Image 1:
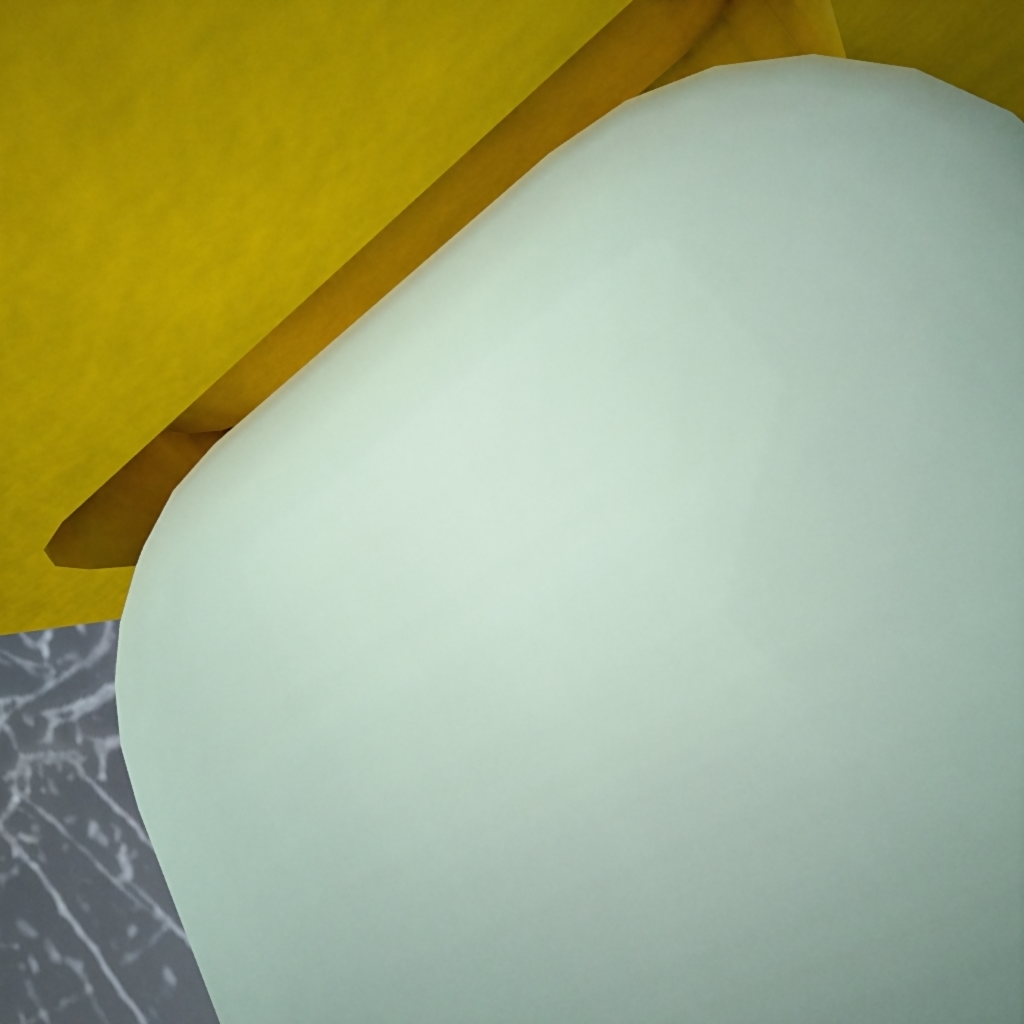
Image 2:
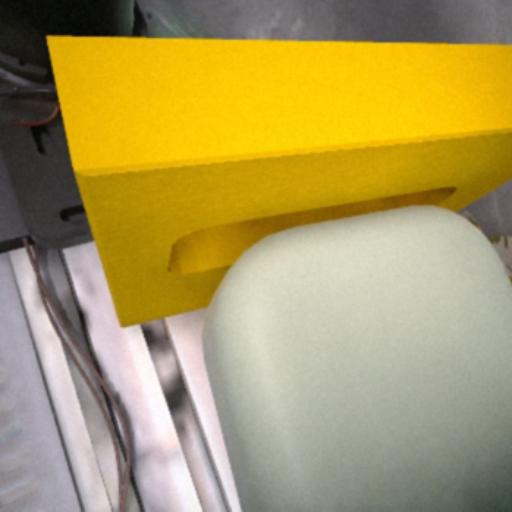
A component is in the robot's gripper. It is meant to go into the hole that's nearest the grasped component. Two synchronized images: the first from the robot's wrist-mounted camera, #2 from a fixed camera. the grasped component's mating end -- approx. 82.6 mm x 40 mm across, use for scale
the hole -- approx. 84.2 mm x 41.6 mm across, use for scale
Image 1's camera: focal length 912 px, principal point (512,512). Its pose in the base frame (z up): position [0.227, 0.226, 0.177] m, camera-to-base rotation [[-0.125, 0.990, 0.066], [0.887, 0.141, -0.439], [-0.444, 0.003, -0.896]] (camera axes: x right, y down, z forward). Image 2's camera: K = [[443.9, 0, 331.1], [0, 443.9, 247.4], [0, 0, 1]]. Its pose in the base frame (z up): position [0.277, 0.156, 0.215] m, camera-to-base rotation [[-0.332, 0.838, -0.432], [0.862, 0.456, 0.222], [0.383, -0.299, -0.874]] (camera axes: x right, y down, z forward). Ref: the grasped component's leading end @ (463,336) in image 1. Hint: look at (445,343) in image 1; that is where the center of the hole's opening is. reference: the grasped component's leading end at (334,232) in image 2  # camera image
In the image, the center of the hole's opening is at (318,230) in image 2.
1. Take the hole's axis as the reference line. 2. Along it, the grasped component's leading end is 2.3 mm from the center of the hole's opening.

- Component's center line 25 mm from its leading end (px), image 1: (595,575)
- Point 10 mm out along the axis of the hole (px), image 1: (493,430)
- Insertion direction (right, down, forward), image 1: [-0.47, -0.85, 0.23]
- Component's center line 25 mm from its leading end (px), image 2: (362,315)
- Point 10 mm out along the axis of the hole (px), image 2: (328,262)
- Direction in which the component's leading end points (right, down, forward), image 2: [-0.30, -0.93, 0.21]
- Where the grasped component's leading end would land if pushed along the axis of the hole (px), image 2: (332,224)
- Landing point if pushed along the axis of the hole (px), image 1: (451,316)

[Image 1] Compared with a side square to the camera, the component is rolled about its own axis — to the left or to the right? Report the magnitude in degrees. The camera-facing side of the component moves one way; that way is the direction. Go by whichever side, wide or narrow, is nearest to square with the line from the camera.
21 degrees left

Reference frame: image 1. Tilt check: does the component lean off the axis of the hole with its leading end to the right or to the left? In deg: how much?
1 degree right

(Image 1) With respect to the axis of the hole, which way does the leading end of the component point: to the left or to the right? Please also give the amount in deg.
1 degree right

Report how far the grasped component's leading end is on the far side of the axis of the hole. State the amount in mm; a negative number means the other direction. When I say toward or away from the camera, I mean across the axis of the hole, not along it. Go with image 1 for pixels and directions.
-4.4

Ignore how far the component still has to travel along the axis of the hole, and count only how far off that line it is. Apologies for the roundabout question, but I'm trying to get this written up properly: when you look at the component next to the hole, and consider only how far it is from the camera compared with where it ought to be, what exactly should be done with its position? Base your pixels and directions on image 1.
Move it farther from the camera

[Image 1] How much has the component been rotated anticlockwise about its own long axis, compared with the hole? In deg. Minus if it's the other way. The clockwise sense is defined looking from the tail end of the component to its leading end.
0

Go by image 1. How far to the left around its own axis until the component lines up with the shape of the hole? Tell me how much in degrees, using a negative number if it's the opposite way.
0

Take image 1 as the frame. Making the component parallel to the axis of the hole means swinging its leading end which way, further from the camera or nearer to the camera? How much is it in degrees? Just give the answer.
1 degree nearer

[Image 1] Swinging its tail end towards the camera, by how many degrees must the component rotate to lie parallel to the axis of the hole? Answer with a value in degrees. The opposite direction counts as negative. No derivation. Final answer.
-1

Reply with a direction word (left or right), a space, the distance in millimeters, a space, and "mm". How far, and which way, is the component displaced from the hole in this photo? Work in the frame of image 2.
right 4.4 mm

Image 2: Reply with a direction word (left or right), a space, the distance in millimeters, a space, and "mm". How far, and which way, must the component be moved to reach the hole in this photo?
left 4.4 mm
